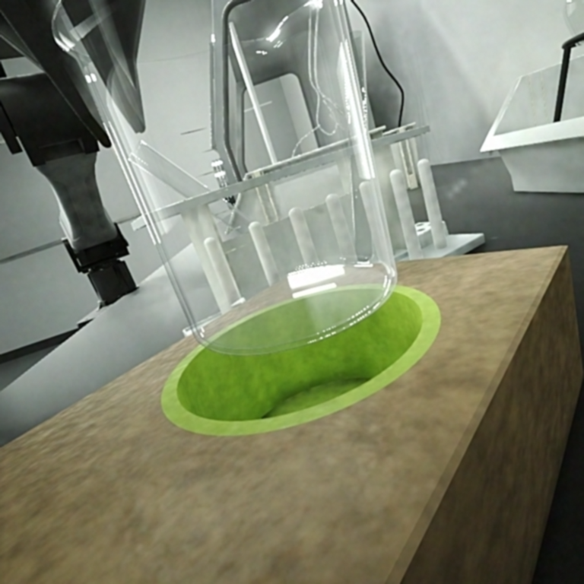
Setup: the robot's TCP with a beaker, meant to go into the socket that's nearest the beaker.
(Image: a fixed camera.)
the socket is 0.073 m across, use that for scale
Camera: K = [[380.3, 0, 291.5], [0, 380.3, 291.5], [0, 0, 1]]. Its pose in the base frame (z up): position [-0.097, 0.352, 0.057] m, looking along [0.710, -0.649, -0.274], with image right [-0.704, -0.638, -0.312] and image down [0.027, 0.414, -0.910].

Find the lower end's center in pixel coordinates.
(294, 302)
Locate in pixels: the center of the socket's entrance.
(295, 338)
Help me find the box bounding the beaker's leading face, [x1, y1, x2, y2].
[198, 264, 396, 359]
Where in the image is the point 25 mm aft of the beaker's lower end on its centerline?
(273, 234)
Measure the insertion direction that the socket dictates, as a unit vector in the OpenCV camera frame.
[0.31, 0.91, 0.27]
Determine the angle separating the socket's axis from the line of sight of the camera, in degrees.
67
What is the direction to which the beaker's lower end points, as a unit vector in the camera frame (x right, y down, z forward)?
[0.28, 0.90, 0.34]
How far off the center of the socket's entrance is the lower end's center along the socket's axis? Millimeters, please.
3.9 mm
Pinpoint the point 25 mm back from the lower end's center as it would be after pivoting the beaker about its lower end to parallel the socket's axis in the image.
(271, 234)
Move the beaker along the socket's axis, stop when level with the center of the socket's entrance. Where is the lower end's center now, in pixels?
(298, 312)
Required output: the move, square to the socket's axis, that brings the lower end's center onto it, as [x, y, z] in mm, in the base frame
[-13.8, 16.9, 0.0]
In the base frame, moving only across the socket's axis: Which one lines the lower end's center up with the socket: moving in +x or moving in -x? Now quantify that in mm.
13.8 mm -x
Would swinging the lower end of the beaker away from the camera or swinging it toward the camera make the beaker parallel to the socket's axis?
Toward
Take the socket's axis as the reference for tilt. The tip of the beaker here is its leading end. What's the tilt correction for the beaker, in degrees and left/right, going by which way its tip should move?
2° right
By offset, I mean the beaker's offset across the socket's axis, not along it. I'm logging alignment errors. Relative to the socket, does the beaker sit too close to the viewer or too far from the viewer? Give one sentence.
It sits too far from the viewer.
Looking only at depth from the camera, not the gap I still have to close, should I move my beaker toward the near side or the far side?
Toward the near side.
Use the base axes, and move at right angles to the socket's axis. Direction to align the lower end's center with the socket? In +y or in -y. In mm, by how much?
16.9 mm +y
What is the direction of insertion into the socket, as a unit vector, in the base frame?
[0.00, 0.00, -1.00]
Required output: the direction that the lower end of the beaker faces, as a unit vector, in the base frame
[0.07, -0.02, -1.00]
